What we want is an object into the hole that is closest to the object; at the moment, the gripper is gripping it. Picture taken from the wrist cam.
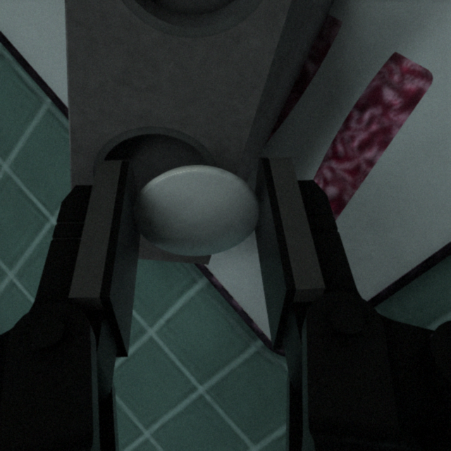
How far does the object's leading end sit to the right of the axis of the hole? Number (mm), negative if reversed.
+10.5

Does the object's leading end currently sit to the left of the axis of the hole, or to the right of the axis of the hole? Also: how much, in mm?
Right, 10.5 mm

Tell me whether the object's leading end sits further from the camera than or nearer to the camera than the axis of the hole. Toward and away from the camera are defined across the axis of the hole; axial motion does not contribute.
Nearer

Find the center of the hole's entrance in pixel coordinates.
(156, 178)

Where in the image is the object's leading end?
(196, 194)

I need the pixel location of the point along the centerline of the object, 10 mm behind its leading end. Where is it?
(197, 225)

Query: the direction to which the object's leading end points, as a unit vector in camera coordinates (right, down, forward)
[-0.06, -0.75, 0.66]

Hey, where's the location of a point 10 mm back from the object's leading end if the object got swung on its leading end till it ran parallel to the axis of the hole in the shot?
(197, 224)

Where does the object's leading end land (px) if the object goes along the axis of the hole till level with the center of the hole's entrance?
(195, 150)
